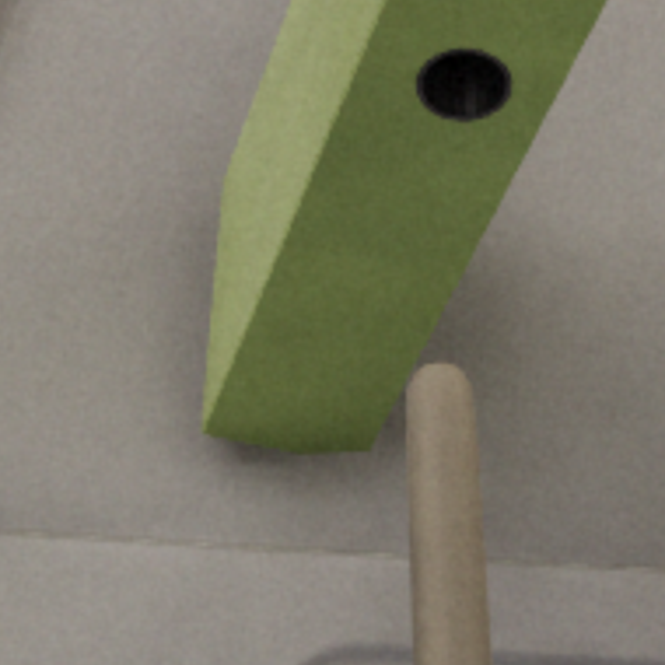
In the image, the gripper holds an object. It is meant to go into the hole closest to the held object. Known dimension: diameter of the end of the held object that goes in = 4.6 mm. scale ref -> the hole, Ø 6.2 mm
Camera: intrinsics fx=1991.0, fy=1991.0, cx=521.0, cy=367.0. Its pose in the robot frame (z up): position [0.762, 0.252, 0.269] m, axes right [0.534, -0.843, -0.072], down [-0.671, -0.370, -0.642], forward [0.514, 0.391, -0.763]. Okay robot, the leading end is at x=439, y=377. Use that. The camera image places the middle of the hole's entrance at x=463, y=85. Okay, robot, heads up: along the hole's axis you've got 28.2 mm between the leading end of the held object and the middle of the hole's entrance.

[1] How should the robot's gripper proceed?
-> Swing the object's tail end 3 degrees to the near side, pivoting on its leading end. Shift the object 2.0 mm right. Then push it straight in.

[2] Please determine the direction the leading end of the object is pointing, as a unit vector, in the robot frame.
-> [0.81, 0.58, 0.06]

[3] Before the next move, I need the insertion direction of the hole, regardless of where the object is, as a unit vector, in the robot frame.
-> [0.83, 0.56, 0.00]

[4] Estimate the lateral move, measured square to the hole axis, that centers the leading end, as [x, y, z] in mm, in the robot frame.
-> [1.1, -1.7, -0.2]
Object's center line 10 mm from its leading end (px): x=445, y=507
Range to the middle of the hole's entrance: 14.9 cm
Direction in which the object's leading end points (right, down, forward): [-0.06, -0.80, 0.60]
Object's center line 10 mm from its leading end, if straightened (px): x=440, y=502
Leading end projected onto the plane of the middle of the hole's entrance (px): x=436, y=85
